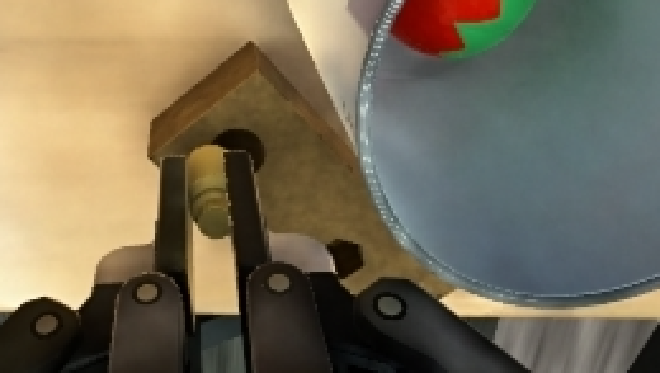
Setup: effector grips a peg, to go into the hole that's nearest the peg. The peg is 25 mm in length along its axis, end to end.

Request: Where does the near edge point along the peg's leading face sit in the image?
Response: (208, 143)
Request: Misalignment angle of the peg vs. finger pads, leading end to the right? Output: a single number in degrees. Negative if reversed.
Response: 0
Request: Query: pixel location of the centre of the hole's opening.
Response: (237, 154)
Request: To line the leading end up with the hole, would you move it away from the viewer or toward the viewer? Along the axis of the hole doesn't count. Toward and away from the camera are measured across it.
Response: Away
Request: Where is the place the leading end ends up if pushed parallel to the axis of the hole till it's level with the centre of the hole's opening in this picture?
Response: (209, 151)
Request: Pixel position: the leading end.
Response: (210, 166)
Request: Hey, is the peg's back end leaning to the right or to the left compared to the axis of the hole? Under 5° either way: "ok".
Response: ok
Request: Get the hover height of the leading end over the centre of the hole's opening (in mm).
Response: 8
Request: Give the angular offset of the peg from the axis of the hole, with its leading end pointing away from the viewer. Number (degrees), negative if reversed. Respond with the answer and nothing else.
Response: 2
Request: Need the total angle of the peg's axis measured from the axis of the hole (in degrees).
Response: 2
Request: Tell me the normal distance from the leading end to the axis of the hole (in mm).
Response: 7
